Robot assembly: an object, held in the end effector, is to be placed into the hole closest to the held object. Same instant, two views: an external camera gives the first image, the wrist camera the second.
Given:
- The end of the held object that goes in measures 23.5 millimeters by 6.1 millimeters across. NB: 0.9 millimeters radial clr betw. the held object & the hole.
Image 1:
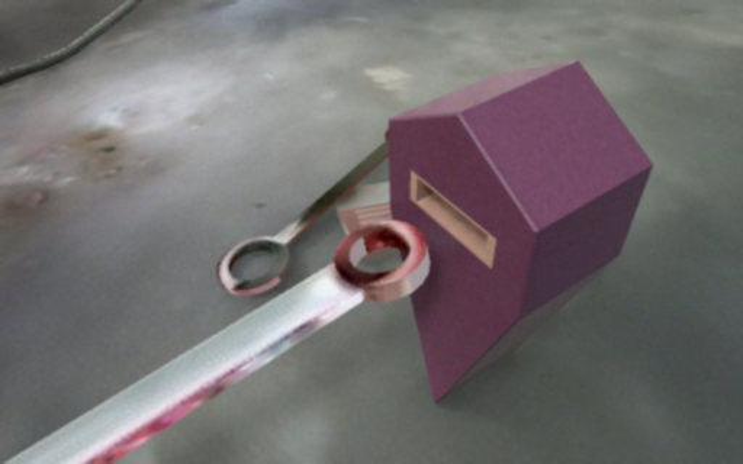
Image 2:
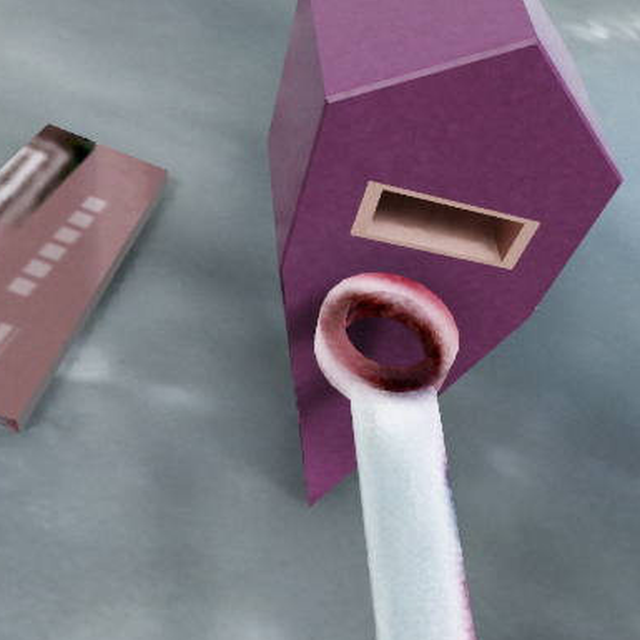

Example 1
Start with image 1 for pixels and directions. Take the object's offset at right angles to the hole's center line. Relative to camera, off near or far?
Far
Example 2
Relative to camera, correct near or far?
Near
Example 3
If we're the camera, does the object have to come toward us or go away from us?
toward us
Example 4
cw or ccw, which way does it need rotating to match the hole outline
cw
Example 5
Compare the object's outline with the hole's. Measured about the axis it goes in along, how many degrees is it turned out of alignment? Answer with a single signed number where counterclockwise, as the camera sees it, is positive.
+8 degrees
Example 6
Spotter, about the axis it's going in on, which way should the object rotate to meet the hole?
Clockwise
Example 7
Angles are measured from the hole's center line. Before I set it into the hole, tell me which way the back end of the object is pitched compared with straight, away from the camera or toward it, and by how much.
Away from the camera by 3°
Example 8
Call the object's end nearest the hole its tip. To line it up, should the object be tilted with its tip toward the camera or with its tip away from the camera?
Tilt it 3° with its tip away from the camera.
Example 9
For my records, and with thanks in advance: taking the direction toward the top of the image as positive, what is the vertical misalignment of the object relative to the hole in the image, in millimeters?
-0.6 mm
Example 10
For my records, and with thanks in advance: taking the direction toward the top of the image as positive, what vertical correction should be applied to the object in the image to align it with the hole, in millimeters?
+0.6 mm
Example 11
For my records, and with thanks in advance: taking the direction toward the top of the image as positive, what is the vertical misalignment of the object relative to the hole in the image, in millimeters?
-0.6 mm
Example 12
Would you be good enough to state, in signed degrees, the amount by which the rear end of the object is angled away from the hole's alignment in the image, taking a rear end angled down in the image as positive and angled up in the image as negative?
+4°
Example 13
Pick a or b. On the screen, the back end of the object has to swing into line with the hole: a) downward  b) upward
b
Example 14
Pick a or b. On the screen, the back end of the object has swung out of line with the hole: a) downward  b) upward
a
